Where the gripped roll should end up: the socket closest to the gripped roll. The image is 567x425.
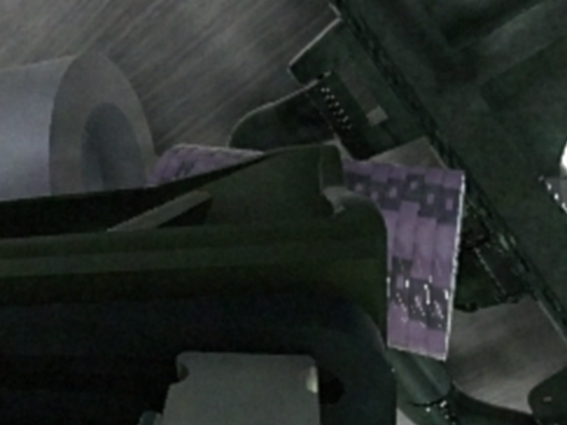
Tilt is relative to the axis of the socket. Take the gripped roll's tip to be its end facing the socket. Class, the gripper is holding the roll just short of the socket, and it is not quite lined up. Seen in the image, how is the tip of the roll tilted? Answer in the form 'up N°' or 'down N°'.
up 12.9°

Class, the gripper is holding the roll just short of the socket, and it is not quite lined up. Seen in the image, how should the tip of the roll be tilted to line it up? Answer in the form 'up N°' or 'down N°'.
down 12.9°

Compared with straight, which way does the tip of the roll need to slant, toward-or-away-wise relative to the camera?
Toward the camera

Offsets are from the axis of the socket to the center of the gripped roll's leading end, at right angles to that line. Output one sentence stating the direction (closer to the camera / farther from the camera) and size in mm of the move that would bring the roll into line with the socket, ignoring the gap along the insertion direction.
Move it 9.2 mm closer to the camera.

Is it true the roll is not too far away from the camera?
No

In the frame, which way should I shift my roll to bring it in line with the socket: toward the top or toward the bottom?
top

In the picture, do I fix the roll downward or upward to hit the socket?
Fix it upward in the picture.
